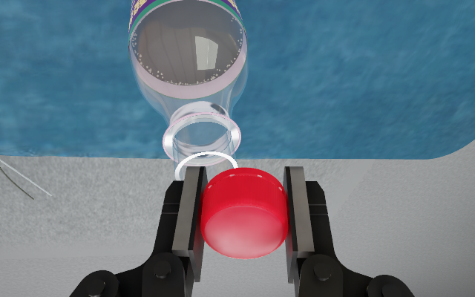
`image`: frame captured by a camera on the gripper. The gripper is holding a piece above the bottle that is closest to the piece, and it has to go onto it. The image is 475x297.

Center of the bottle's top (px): (206, 172)
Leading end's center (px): (244, 198)
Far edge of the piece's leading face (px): (246, 226)
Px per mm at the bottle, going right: 2.6
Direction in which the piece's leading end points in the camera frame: [0.02, -0.60, 0.80]
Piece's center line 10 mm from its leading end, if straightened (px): (249, 222)
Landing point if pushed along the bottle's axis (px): (238, 168)

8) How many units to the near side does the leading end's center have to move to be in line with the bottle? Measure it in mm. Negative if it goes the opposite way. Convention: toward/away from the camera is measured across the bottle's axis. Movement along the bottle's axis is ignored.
1.1

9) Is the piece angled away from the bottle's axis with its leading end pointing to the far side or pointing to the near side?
Far side

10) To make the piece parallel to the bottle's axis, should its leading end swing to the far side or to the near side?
Near side

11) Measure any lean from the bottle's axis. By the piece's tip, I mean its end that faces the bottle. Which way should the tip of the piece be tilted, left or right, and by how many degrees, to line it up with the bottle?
Left, 9.2 degrees

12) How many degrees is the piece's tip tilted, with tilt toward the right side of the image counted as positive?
9.2°
